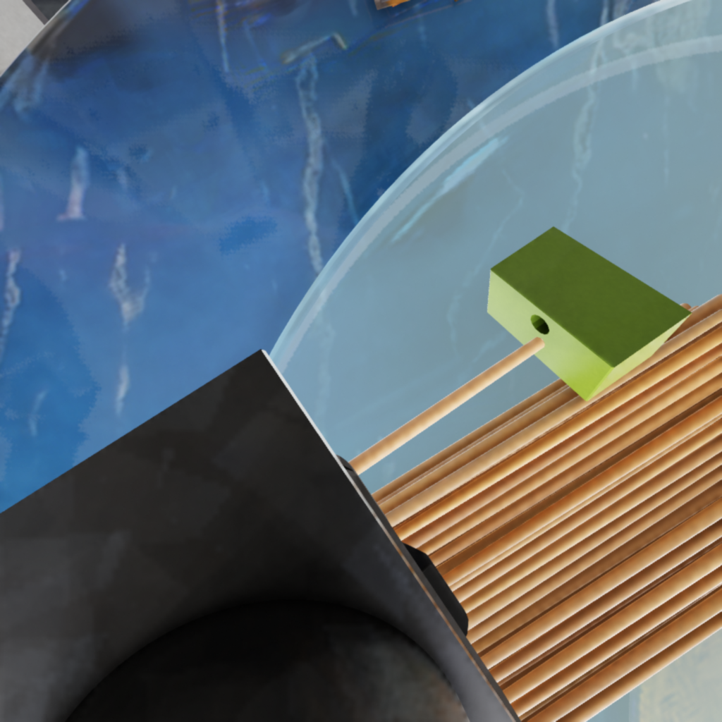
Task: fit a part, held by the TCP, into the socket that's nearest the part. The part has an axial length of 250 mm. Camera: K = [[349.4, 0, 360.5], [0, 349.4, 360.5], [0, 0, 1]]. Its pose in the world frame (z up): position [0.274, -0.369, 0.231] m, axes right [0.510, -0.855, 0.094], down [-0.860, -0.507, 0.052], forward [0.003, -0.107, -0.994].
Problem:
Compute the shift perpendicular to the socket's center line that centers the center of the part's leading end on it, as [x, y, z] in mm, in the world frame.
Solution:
[0.2, 0.4, -18.8]
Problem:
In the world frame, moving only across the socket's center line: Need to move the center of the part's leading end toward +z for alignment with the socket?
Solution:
no
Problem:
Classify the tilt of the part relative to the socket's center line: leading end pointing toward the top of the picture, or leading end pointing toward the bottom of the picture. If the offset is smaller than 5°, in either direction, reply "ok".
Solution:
ok
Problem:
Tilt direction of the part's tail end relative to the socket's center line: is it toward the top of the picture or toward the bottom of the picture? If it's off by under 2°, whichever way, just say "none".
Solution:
none
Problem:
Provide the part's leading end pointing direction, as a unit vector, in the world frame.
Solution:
[0.90, -0.44, 0.00]
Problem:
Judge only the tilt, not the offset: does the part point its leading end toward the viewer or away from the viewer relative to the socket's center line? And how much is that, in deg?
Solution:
away, 0.2°
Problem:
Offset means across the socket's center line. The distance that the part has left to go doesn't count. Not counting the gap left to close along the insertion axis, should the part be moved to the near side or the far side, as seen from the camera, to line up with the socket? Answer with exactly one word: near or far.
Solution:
far
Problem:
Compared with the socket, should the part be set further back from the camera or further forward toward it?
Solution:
Further back
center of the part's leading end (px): [541, 341]
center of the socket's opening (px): [539, 324]
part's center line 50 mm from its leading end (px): [443, 407]
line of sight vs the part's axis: 63.0°
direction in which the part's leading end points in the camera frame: [0.83, -0.55, 0.05]
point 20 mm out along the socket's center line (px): [505, 348]
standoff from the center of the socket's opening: 0.0136 m
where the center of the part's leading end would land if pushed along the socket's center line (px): [567, 323]
